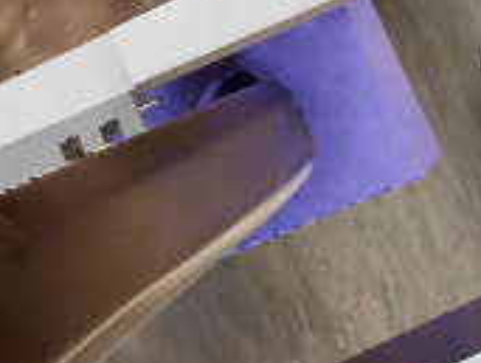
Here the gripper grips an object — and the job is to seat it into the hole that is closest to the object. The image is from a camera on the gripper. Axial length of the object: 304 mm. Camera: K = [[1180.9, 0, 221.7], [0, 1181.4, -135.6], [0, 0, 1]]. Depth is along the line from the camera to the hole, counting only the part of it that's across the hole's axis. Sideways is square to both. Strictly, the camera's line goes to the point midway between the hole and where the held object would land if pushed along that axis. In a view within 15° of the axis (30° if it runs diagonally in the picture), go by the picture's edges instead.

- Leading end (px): (274, 133)
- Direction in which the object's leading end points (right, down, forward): [0.24, 0.10, 0.97]
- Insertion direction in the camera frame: [0.31, 0.05, 0.95]
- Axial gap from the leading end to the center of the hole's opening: 1.6 mm
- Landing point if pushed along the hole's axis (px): (275, 132)
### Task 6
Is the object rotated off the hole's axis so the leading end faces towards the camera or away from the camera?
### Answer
Away
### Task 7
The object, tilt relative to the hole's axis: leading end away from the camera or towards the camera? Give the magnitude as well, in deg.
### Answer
5.1° away
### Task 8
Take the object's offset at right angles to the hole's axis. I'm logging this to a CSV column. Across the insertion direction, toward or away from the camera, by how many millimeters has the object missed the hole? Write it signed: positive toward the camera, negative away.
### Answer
8.3
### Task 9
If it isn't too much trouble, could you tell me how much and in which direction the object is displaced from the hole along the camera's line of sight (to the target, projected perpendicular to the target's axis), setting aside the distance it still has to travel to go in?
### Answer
8.3 mm toward the camera
